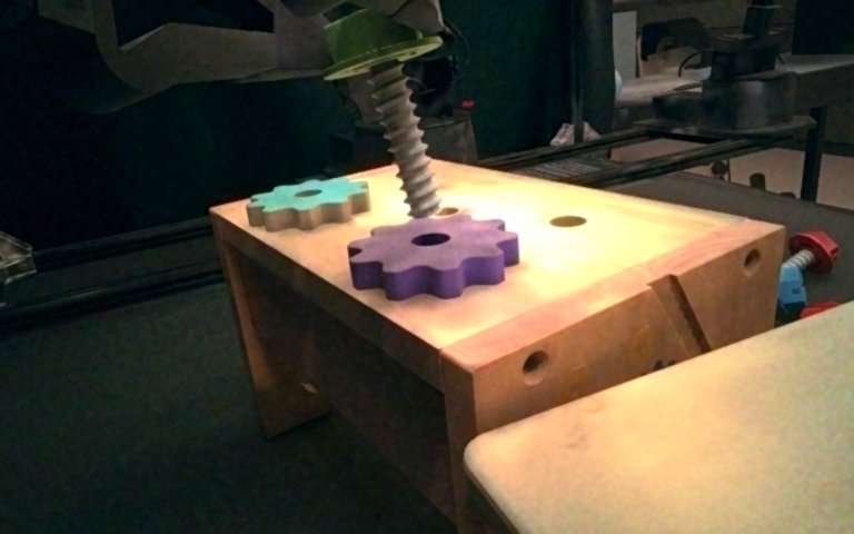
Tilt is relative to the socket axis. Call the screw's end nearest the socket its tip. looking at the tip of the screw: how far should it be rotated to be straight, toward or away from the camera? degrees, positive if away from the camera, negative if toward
+6.8°

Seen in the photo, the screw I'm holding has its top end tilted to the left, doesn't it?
Yes
